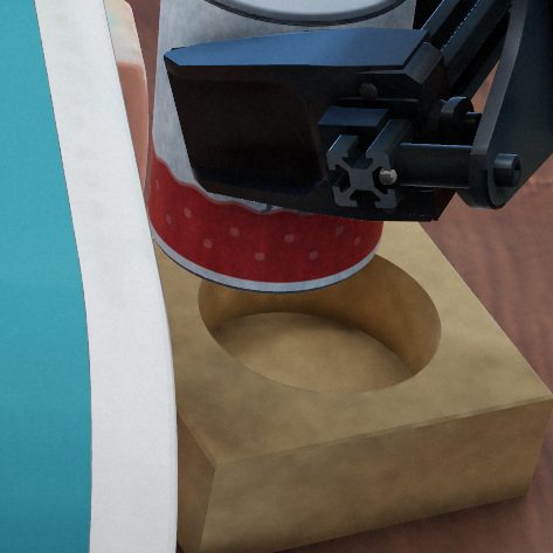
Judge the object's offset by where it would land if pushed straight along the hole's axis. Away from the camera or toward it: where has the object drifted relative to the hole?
Toward it
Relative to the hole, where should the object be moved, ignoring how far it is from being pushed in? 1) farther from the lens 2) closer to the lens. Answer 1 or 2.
1
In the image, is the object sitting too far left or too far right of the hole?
Left
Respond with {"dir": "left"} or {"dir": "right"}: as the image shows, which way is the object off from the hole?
{"dir": "left"}
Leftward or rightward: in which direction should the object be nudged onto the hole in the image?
Rightward
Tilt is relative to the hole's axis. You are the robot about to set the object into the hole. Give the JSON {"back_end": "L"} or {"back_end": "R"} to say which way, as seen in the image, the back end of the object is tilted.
{"back_end": "L"}
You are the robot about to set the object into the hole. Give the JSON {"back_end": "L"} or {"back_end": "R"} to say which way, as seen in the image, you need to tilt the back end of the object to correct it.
{"back_end": "R"}
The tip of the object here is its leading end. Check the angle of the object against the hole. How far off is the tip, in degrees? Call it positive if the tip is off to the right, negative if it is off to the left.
+4°
